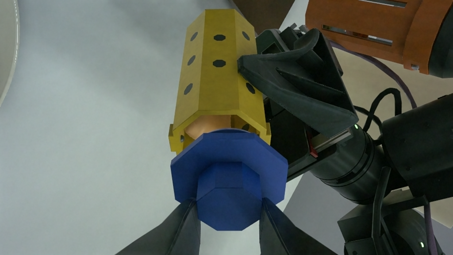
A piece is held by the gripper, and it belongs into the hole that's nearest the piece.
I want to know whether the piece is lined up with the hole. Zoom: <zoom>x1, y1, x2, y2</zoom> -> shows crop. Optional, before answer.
<zoom>130, 15, 370, 255</zoom>
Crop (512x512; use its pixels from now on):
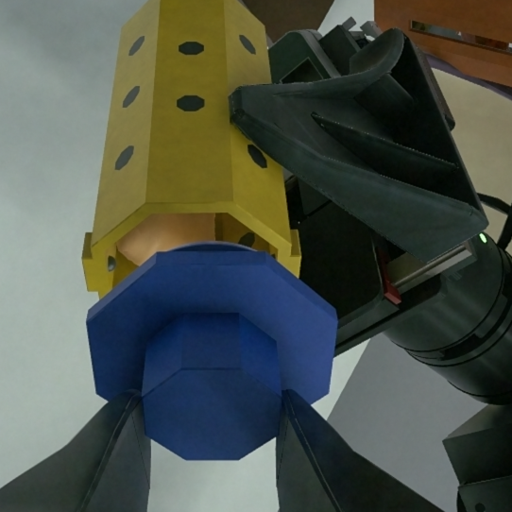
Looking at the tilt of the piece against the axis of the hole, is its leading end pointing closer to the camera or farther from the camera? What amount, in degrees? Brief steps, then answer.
Leading end at (212, 308)
20 mm back along its center line: (211, 379)
If it were straight, that would be at (213, 390)
The difference has a component of 9.8 px closer to the camera
At about 3.06 px/mm, that's 9.8 / 3.06 = 3.2 mm
Its back end leans asin(3.2 / 20) = 9° that way, so its leading end points farther from the camera
=> farther, 9°
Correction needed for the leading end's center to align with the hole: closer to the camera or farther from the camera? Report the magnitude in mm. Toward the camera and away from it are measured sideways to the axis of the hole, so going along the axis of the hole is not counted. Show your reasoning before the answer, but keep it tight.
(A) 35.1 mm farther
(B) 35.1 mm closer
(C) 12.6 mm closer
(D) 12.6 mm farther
Leading end at (212, 308), hole at (191, 274)
Gap along the axis ≈ 20.7 mm
Pushed straight in, it lands at (210, 236)
Its miss has a component of 37.4 px closer to the camera
Scale that way ≈ 2.98 px/mm
Offset = 37.4 / 2.98 = 12.6 mm
=> D
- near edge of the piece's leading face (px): (212, 236)
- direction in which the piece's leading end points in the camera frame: [0.01, -0.59, 0.81]
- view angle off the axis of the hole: 48°
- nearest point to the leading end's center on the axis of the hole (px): (190, 345)
